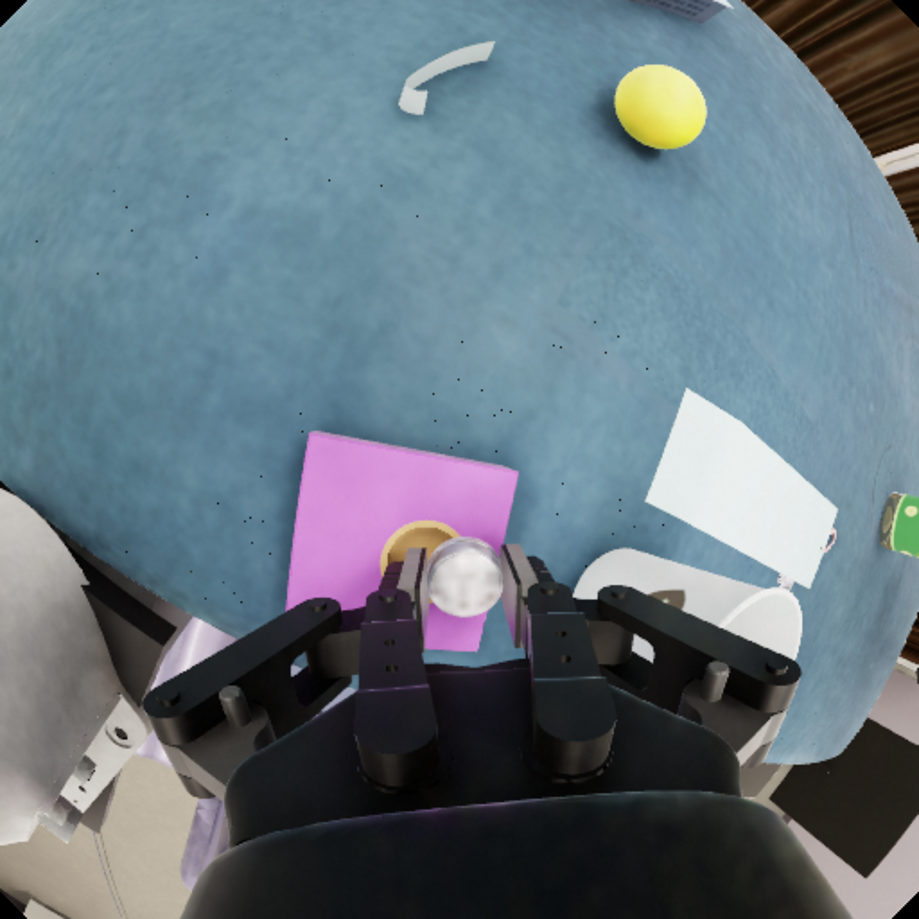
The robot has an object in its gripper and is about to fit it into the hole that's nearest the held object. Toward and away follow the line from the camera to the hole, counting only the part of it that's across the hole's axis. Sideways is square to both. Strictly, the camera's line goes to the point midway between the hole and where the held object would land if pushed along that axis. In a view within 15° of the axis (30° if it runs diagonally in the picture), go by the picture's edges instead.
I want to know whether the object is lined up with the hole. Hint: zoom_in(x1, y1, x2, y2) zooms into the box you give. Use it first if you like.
zoom_in(340, 440, 590, 690)
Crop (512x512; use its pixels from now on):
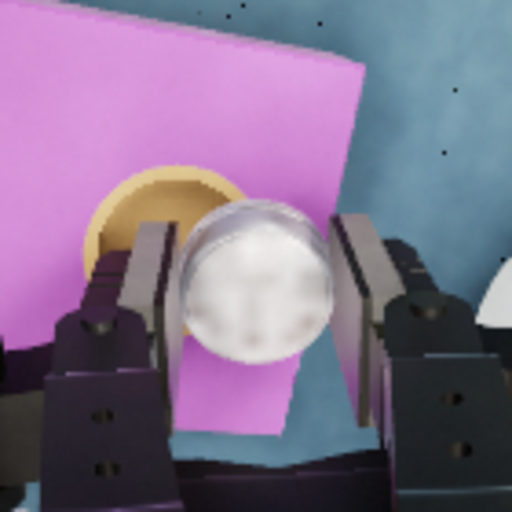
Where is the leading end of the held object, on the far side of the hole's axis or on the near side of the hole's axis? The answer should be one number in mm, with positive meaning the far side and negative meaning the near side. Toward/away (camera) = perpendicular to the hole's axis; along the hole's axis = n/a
7.5
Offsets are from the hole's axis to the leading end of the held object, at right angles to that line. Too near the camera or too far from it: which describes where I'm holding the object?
Too far from it.
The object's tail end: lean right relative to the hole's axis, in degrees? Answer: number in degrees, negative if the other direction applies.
-13
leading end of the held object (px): (254, 269)
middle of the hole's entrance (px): (174, 254)
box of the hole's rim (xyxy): [97, 179, 249, 324]
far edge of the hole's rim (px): (211, 313)
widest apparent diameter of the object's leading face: 151 px
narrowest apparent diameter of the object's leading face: 135 px
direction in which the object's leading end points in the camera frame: [-0.03, -0.20, 0.98]
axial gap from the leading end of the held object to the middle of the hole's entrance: 7.7 mm
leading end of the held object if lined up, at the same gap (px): (181, 268)
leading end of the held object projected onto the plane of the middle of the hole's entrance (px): (245, 255)
